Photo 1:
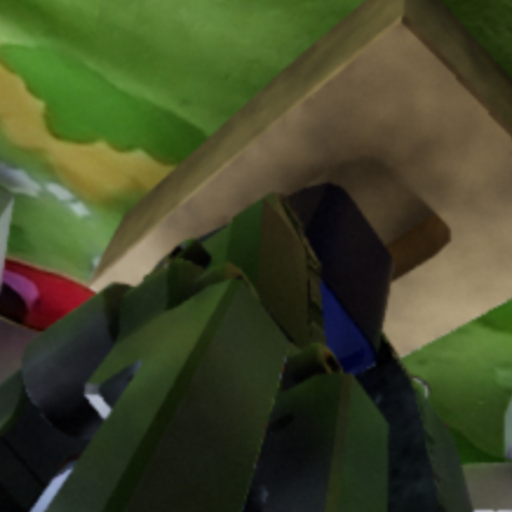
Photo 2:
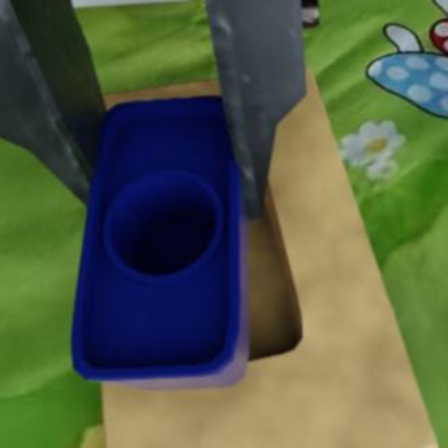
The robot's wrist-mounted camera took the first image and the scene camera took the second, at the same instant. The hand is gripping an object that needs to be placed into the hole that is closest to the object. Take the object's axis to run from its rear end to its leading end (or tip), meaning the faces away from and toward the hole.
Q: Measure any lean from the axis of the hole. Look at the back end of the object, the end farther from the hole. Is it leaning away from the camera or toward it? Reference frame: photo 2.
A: Toward it
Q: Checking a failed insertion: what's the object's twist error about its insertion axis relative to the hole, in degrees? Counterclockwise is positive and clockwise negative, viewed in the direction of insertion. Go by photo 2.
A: -10.3°
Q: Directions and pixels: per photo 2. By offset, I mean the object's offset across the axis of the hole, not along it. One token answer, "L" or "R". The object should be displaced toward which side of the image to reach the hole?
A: R
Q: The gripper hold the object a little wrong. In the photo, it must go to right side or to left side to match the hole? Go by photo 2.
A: Right side
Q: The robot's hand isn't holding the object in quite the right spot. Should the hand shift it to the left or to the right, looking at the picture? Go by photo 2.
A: It should shift it to the right.
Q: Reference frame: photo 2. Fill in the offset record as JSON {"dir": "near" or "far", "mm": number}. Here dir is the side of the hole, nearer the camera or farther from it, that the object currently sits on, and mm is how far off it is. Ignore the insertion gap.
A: {"dir": "near", "mm": 5.4}
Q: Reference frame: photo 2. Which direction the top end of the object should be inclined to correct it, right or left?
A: It should be inclined to the right.
